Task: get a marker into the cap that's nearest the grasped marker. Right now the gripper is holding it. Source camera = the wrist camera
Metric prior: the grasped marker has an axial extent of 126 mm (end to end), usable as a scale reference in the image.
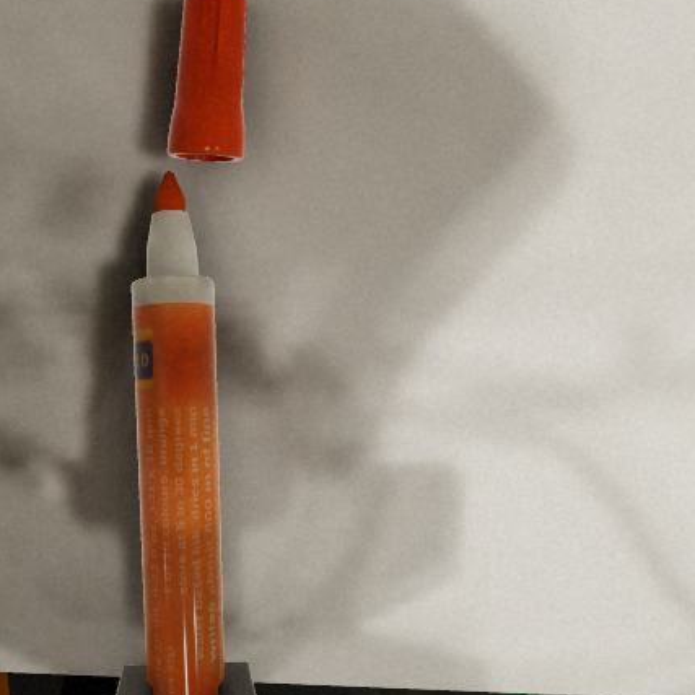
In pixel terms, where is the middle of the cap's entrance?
[205, 157]
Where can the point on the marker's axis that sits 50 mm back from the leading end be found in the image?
[177, 424]
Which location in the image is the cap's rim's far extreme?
[204, 160]
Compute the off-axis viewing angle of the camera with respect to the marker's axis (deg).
72.0°
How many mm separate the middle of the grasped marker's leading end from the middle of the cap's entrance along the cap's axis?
2.5 mm
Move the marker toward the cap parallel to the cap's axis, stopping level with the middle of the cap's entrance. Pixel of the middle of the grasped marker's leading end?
[169, 156]
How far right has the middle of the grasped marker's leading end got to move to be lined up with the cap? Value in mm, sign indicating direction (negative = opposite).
6.9
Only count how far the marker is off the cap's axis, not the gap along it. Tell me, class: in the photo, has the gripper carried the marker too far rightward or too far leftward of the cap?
It has carried it too far leftward.
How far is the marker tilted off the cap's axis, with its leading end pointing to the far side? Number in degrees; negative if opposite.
13.3
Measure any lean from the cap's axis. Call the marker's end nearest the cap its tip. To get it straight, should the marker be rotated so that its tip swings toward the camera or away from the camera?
Toward the camera
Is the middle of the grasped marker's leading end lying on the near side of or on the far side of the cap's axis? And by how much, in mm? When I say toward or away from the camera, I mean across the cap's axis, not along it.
Can't tell exactly from this view: probably between 5.0 mm to the near side and 7.0 mm to the far side. A closer look or another angle would help.
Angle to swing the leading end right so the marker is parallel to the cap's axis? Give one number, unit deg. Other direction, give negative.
5.4
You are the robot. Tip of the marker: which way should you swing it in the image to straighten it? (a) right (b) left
a
